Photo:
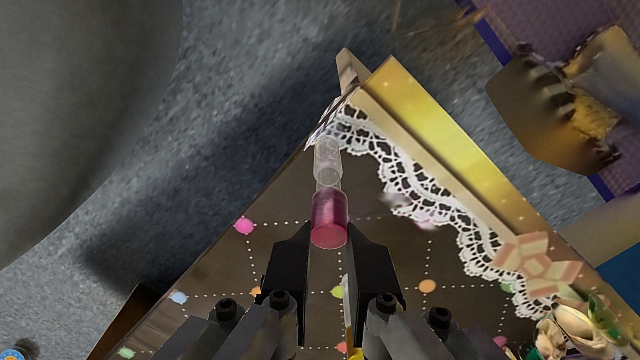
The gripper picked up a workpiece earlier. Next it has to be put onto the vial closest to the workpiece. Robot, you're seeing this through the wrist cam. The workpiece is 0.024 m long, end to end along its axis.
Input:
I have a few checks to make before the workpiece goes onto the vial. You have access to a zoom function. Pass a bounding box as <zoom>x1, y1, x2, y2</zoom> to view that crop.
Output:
<zoom>280, 160, 380, 260</zoom>
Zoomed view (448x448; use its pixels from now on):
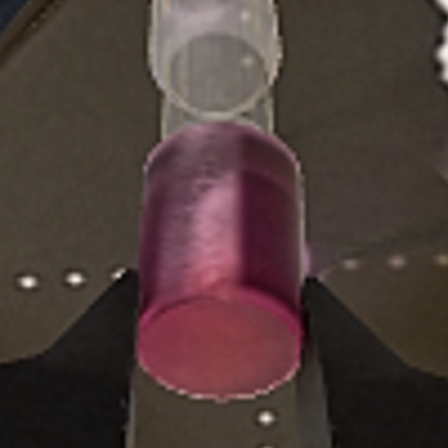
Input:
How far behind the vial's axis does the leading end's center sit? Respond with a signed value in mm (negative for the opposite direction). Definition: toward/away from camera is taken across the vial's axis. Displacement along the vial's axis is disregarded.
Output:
0.1
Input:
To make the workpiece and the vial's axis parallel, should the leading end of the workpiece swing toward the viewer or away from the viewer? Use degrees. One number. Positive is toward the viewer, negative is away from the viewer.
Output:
-14.7
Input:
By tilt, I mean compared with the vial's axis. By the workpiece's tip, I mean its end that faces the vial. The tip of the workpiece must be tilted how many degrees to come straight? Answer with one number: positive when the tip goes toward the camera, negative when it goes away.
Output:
-14.7°
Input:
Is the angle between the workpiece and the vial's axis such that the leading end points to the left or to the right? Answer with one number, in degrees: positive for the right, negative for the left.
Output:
2.3
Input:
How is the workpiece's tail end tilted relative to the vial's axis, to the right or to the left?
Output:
left
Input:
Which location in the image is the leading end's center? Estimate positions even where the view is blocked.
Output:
(222, 178)
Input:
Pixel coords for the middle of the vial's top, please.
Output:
(219, 163)
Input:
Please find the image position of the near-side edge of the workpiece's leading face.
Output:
(219, 120)
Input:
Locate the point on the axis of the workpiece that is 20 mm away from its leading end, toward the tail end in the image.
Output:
(219, 323)
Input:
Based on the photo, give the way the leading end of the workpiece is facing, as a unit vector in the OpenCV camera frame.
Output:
[0.04, -0.66, 0.75]
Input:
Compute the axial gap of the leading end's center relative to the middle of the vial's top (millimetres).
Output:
3.2 mm
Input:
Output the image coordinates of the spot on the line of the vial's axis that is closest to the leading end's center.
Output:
(219, 177)
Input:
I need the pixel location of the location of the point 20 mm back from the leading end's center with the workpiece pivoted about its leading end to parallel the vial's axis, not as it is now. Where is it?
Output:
(226, 282)
